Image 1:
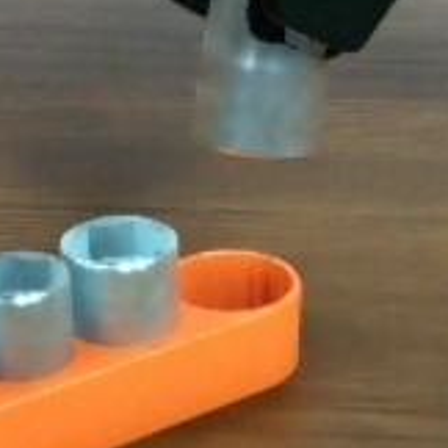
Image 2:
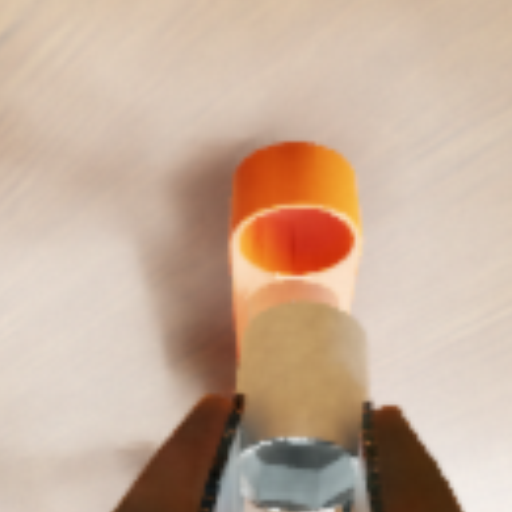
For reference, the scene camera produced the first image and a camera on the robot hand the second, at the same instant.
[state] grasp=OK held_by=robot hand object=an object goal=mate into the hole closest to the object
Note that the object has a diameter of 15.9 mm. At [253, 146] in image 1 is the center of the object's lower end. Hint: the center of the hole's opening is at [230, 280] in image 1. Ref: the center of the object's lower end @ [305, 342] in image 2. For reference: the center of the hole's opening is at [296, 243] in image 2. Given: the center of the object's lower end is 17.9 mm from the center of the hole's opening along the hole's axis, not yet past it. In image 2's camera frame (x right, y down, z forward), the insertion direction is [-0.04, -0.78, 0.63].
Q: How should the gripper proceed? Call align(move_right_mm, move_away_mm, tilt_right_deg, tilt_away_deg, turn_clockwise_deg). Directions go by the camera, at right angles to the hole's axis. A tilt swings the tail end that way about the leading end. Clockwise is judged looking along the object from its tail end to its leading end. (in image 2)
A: align(-0.6, 3.4, 3, 14, 0)
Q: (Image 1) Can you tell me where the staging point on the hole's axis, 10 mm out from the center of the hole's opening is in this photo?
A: [230, 210]
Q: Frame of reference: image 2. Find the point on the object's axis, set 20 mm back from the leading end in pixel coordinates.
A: [299, 474]
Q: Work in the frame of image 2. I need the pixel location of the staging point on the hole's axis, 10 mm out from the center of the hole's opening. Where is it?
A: [298, 304]
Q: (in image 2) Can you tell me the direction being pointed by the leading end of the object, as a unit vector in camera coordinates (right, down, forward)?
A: [0.02, -0.61, 0.79]
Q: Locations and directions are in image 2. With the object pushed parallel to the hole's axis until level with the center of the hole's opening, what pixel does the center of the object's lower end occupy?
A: [300, 228]
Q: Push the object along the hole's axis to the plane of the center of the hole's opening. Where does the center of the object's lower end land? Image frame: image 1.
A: [254, 274]
